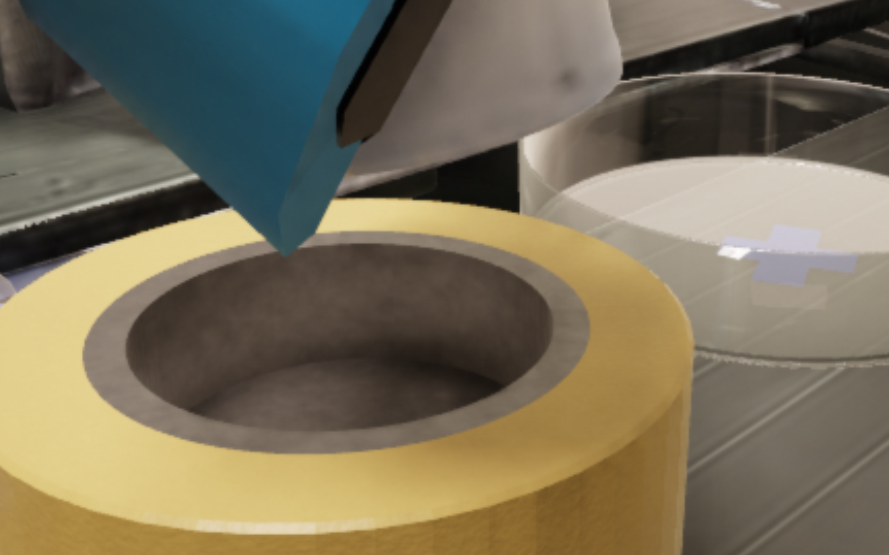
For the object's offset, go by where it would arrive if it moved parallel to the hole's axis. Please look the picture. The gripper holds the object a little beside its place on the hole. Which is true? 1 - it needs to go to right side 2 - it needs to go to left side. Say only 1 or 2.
2

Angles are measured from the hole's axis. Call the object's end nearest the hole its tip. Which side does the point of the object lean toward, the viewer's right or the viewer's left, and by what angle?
The viewer's right, 10°

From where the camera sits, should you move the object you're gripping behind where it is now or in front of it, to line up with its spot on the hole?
Behind

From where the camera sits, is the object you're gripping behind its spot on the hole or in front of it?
In front

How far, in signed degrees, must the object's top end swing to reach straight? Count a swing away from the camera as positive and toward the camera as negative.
-3°
